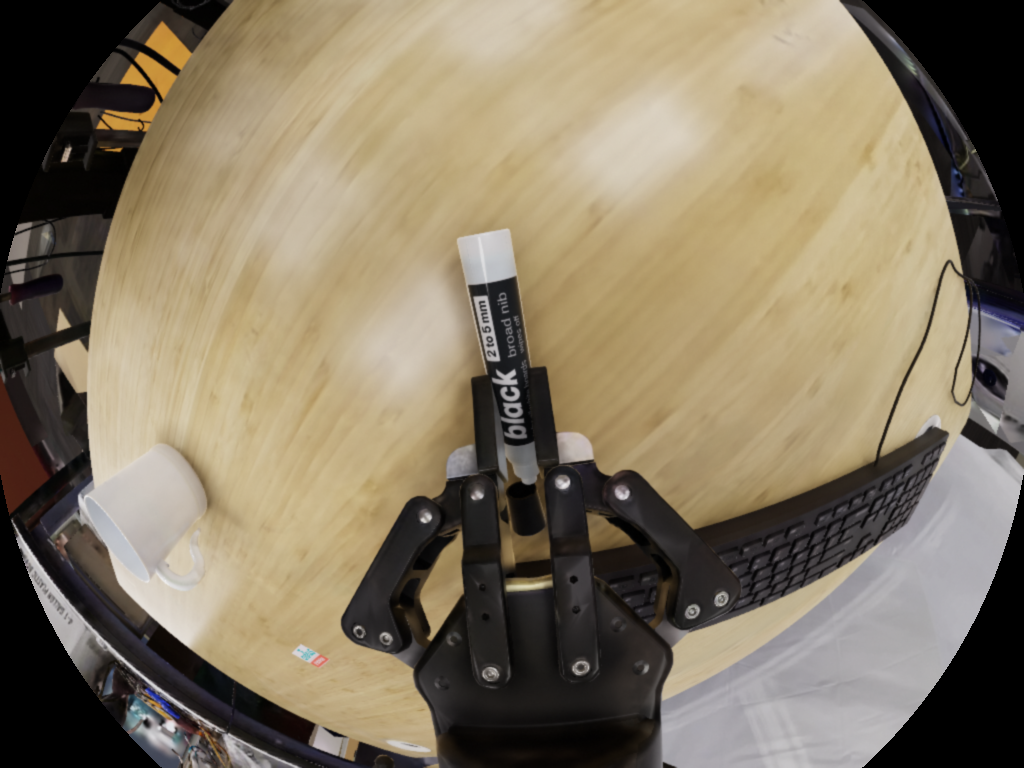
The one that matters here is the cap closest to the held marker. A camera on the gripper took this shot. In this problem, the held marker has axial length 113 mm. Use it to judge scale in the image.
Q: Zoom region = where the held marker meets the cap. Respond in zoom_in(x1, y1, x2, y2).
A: zoom_in(460, 410, 590, 540)
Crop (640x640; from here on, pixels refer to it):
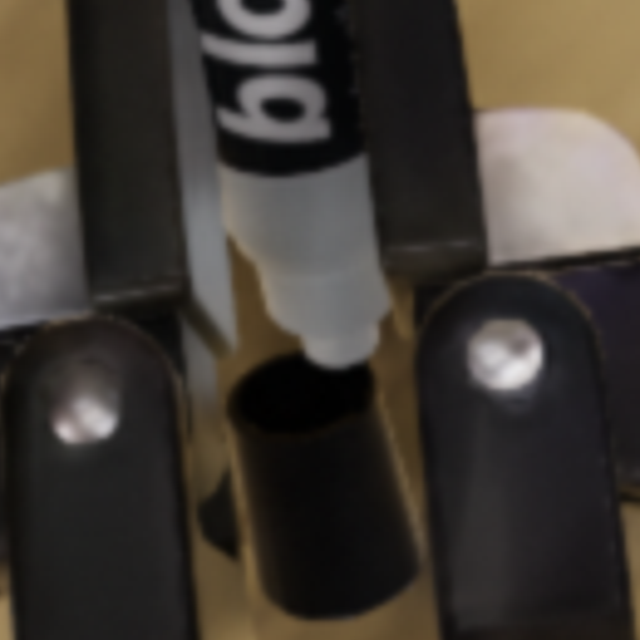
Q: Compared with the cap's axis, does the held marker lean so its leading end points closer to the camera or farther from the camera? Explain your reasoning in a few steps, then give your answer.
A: Leading end at (353, 402)
30 mm back along its center line: (305, 144)
If it were straight, that would be at (296, 131)
The difference has a component of 13.8 px closer to the camera
At about 5.61 px/mm, that's 13.8 / 5.61 = 2.5 mm
Its tail end leans asin(2.5 / 30) = 5° that way, so its leading end points farther from the camera
Final answer: Farther
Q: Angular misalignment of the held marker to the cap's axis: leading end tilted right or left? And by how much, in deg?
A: Left, 1°
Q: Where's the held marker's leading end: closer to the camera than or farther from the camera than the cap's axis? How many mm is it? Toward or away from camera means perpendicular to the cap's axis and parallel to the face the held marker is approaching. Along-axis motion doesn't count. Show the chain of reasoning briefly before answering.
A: Leading end at (353, 402), cap at (300, 393)
Gap along the axis ≈ 4.7 mm
Pushed straight in, it lands at (361, 440)
Its miss has a component of 58.9 px closer to the camera
Scale that way ≈ 6.17 px/mm
Offset = 58.9 / 6.17 = 9.5 mm
Final answer: Closer, 9.5 mm
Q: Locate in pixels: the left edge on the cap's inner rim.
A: (236, 406)
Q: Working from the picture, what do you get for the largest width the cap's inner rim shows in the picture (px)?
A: 130 px
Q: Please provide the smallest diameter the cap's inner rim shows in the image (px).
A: 77 px
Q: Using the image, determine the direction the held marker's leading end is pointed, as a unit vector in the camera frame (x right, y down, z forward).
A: [0.17, 0.89, 0.42]
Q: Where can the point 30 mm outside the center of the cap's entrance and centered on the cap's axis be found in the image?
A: (242, 138)
